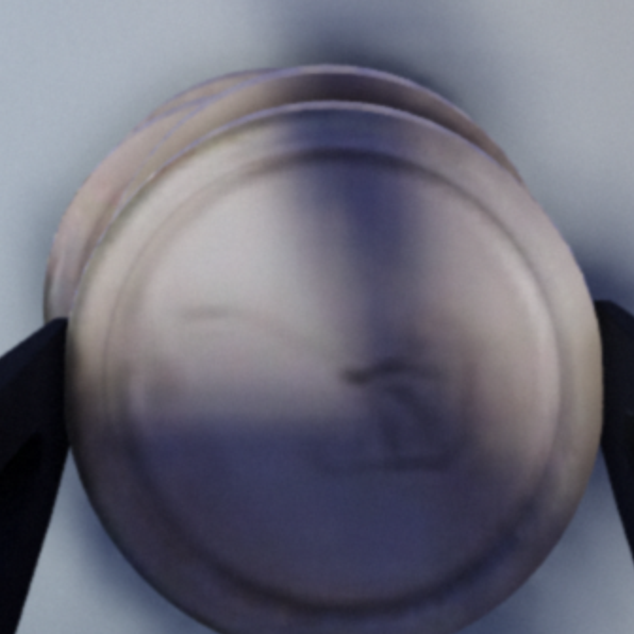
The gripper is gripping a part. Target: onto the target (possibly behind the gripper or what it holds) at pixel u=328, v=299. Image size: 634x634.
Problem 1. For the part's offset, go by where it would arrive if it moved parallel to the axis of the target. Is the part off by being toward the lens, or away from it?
Away from the lens, 3.5 mm.

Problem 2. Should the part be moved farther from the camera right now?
No

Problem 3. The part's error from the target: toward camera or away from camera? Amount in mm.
Away from camera, 3.5 mm.

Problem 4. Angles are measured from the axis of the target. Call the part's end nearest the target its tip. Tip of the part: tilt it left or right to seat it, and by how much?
Left by 3.0°

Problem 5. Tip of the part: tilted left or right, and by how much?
Right by 3.0°

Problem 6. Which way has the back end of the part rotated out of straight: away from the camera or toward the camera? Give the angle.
Toward the camera, 5.3°

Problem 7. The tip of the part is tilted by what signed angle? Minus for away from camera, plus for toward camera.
-5.3°
